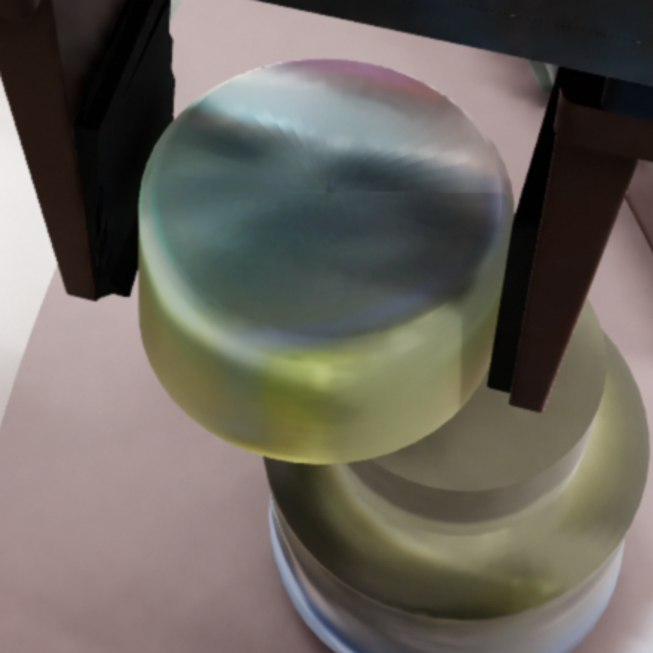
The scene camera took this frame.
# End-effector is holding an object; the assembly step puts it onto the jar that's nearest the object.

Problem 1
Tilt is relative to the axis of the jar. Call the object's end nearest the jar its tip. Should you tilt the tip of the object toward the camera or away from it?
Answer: away

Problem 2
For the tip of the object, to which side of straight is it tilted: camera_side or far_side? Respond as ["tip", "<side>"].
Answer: ["tip", "camera_side"]

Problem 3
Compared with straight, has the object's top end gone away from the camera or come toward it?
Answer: Away

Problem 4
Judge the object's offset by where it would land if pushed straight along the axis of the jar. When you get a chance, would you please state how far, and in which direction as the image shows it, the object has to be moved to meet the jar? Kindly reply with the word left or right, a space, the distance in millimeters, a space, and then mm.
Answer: right 18.6 mm

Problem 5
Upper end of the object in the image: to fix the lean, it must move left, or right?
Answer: left

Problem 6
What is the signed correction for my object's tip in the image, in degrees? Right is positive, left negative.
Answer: 3°

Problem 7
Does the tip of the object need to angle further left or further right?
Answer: Further right

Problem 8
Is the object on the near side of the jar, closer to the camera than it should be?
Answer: No

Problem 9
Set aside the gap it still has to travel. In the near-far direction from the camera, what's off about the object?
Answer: It's too far from the camera.
